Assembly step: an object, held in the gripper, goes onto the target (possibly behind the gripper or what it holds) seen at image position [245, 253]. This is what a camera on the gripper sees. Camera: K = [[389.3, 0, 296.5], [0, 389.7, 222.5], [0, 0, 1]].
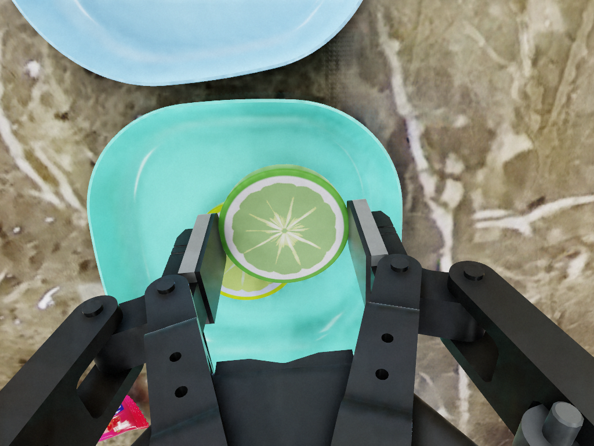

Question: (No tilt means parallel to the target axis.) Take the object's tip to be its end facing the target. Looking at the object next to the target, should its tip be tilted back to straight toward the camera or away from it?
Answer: Its tip should be tilted back away from the camera.
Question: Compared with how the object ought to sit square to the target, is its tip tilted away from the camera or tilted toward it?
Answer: Toward it
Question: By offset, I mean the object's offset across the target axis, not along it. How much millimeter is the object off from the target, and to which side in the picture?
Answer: 15.7 mm to the right
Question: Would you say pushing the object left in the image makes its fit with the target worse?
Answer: No
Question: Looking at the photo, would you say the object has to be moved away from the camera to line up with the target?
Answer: Yes
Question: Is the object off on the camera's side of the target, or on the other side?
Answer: the camera's side
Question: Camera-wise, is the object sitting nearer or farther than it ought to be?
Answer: nearer
